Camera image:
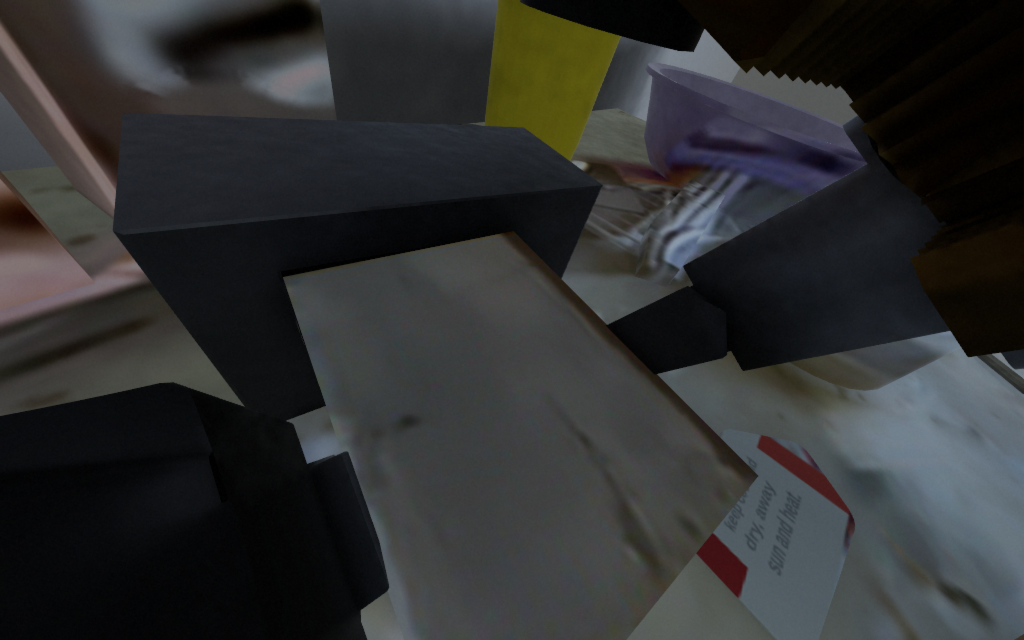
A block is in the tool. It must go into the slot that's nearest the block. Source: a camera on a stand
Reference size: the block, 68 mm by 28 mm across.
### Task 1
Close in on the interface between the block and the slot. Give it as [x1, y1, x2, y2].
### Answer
[90, 20, 710, 640]
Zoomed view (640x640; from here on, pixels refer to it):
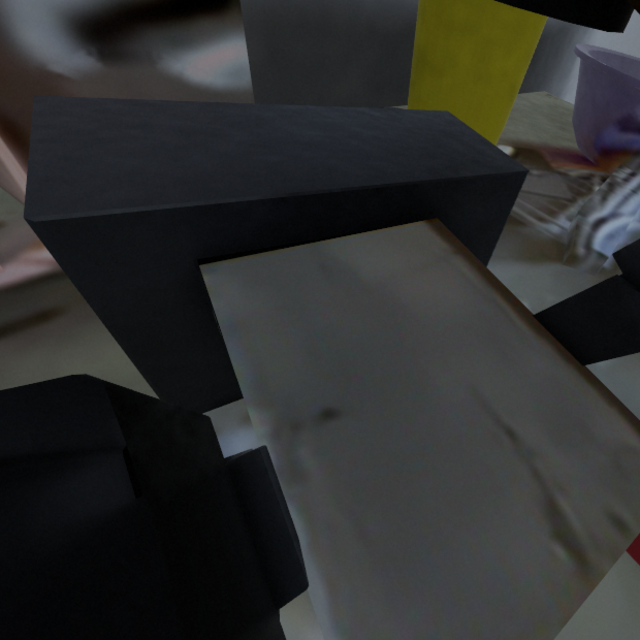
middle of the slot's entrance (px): (336, 273)
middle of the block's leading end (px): (339, 274)
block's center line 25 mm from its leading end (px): (377, 331)
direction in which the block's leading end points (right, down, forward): [-0.55, -0.68, 0.48]
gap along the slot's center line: 0.9 mm
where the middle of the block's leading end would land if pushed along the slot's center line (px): (338, 272)
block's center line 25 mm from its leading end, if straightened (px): (376, 332)
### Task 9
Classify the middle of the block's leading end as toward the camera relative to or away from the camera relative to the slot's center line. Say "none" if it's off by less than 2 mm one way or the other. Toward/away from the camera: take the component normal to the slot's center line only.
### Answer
none
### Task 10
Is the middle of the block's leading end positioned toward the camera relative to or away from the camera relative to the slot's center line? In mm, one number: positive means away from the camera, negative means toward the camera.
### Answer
-0.1
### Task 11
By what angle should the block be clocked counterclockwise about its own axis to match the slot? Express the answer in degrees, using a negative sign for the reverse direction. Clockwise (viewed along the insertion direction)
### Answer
-2
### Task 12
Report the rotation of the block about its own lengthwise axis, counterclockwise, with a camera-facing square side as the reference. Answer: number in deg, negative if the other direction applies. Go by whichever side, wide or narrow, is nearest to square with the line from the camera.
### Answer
-23
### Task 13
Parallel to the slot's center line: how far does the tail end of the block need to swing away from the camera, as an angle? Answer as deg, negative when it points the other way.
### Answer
0
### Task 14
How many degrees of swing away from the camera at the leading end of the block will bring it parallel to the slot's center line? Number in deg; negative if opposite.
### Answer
0
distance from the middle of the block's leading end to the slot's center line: 0.8 mm
